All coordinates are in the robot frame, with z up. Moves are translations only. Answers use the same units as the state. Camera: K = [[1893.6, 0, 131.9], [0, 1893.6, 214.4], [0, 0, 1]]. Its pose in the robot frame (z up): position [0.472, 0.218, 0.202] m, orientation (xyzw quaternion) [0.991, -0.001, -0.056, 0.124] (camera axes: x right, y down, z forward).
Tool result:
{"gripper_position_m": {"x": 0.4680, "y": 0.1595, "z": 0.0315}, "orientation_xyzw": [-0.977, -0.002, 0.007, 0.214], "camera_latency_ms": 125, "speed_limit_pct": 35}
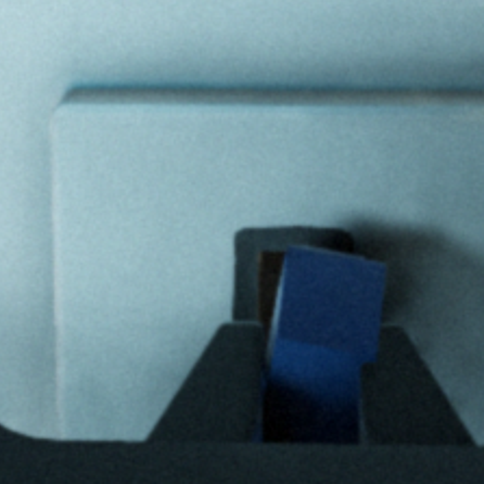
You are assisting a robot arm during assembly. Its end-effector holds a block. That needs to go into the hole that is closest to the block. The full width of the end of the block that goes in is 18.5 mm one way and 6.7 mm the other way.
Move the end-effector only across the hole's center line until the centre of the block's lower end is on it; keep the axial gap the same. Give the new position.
{"x": 0.4656, "y": 0.1586, "z": 0.0315}

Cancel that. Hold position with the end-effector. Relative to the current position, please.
{"x": 0.0000, "y": 0.0000, "z": 0.0000}
